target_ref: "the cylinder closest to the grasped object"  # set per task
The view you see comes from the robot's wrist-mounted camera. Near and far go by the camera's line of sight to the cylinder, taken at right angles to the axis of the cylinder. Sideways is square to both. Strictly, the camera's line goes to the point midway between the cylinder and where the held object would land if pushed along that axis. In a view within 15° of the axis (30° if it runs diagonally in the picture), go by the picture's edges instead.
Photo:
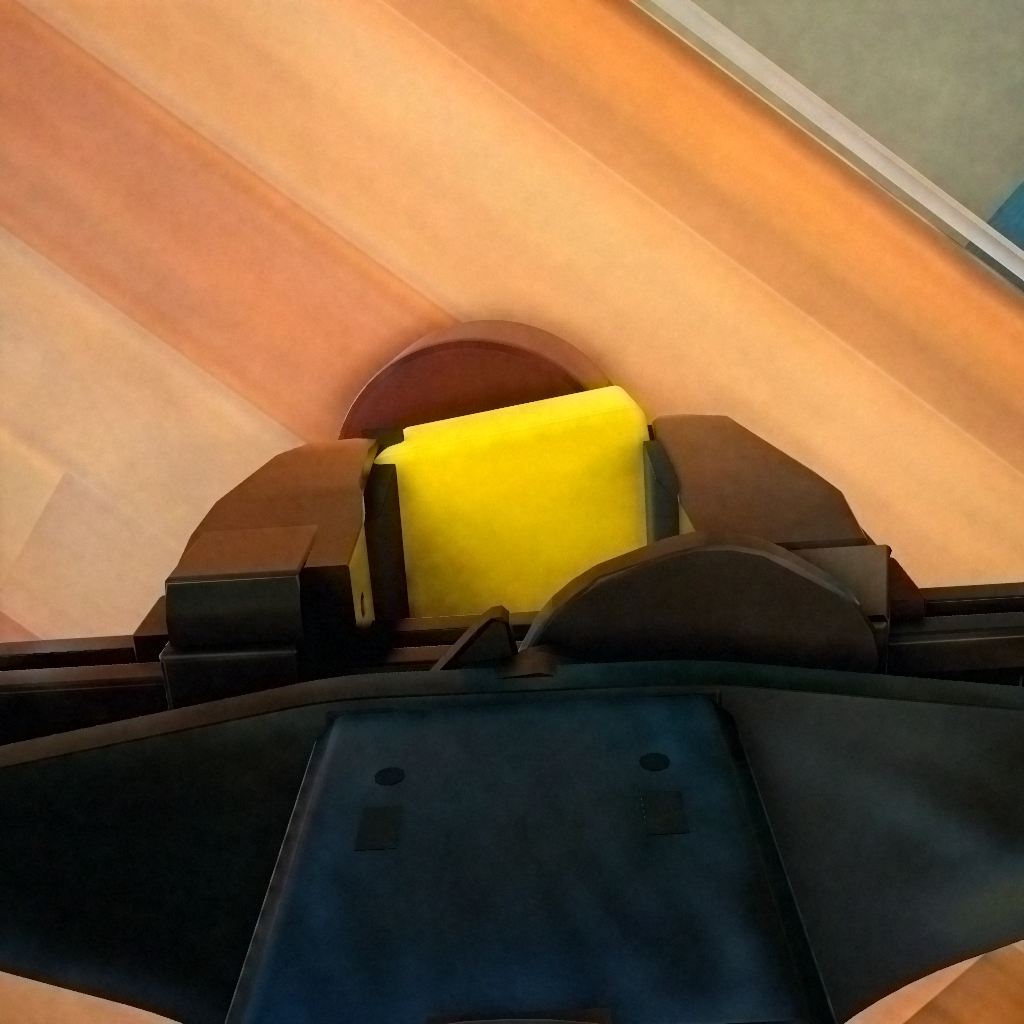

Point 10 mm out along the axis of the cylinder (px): (461,516)
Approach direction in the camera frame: [0.17, -0.34, 0.93]
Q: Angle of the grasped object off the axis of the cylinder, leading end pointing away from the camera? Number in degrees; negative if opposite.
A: 13
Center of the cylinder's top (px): (476,492)
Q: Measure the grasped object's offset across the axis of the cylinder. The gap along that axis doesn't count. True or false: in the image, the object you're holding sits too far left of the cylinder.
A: False
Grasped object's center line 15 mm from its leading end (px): (532,535)
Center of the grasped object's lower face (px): (532,513)
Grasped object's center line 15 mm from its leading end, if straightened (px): (512,555)
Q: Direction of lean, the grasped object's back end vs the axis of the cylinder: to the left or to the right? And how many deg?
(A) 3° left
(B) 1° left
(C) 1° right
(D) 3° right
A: D
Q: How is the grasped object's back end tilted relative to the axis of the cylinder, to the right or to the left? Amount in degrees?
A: 3° right
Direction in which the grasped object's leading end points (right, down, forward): [0.02, -0.18, 0.98]
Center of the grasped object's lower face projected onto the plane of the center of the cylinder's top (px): (540,496)
